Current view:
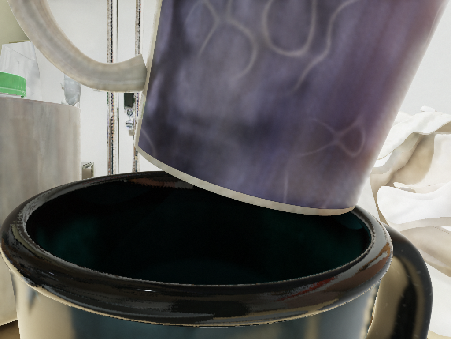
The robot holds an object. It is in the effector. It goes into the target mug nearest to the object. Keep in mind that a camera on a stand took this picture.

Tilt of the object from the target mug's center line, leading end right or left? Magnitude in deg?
Left, 12°

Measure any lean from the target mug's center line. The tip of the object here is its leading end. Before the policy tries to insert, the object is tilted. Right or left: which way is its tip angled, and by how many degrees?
Left, 12 degrees

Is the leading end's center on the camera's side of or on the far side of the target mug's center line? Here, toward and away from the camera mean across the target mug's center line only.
Far side

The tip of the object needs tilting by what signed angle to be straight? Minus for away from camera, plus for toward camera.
+6°

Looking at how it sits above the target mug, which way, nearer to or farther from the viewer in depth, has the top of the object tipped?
Toward the viewer
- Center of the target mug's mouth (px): (209, 196)
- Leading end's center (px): (243, 163)
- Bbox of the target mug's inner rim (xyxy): [28, 172, 370, 281]
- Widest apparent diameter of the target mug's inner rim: 343 px
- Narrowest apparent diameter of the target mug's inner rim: 108 px
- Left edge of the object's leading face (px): (139, 136)
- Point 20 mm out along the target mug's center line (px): (212, 135)
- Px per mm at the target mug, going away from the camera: 0.8
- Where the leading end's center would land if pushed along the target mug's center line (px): (241, 192)
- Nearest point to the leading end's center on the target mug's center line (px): (211, 164)
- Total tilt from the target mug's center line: 13°
